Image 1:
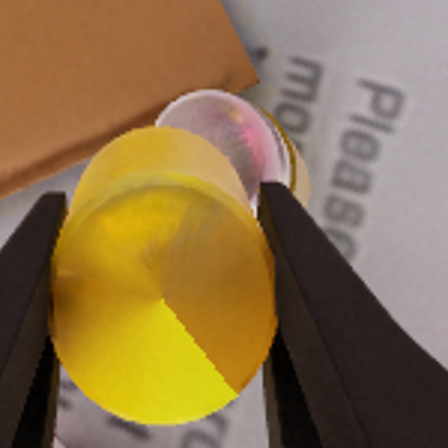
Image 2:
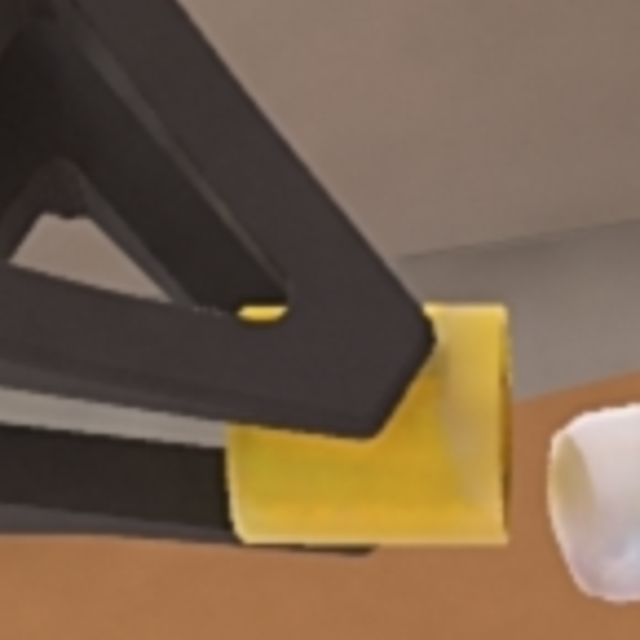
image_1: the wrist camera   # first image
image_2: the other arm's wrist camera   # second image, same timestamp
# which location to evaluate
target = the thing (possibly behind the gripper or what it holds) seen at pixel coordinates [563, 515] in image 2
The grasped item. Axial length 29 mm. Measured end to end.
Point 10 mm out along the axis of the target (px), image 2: (475, 530)
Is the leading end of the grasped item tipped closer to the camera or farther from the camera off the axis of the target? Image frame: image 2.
Closer
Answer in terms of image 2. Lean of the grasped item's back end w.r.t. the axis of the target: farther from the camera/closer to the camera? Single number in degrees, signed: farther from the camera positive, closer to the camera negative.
18
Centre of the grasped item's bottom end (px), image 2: (505, 425)
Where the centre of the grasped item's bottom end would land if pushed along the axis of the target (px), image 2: (550, 417)
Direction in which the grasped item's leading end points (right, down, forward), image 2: [0.99, -0.02, -0.11]
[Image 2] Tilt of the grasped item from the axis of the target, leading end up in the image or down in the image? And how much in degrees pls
10 degrees down
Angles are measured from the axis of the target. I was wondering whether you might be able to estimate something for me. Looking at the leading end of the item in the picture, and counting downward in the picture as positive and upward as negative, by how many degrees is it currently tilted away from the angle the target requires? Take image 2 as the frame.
+10°
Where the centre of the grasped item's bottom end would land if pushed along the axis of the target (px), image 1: (166, 219)
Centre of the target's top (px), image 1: (205, 155)
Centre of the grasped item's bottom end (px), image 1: (159, 219)
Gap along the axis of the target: 0.5 cm
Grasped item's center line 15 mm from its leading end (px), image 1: (161, 255)
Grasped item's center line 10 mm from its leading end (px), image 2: (412, 425)
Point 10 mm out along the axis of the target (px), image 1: (194, 149)
